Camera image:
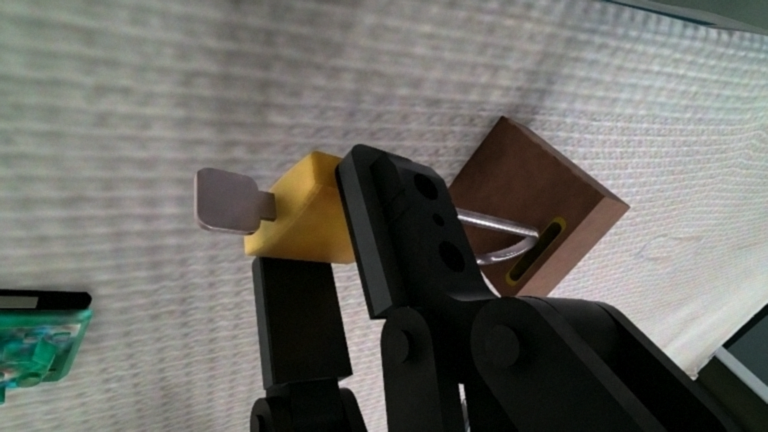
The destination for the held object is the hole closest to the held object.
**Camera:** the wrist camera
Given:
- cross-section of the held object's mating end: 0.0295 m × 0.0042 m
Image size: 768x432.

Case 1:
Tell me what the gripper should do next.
Roll the held object 23° anticlockwise, as seen from its back end. Then slide it straight in.
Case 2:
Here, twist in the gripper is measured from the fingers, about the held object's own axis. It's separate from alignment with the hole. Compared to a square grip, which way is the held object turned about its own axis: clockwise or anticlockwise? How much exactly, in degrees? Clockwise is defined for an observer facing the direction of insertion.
5° clockwise
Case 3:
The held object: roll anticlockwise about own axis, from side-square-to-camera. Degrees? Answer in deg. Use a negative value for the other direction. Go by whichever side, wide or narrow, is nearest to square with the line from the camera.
32
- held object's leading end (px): (521, 249)
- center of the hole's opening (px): (534, 252)
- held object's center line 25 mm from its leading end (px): (482, 243)
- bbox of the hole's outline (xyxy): [509, 222, 561, 280]
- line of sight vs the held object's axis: 33°
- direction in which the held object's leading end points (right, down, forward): [0.76, 0.15, 0.63]
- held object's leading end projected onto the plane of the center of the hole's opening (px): (534, 252)
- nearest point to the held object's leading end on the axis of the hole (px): (521, 250)
